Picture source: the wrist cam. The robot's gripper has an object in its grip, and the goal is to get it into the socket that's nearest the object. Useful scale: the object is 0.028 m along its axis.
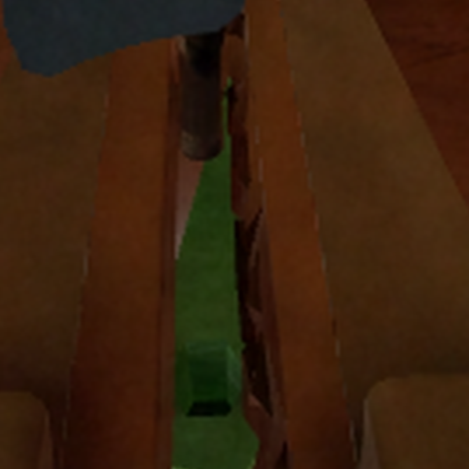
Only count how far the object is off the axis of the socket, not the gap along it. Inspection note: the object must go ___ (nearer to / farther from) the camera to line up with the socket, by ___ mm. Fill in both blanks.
Nearer to, 8.5 mm
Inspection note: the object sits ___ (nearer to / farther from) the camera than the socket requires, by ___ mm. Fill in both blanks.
Farther from, 8.5 mm
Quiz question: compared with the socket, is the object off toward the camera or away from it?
Away from it
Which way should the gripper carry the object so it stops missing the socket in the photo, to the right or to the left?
It should carry it to the left.
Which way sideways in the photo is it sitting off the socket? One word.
right
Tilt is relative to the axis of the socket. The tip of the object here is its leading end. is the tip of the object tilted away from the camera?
no
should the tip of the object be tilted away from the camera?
yes
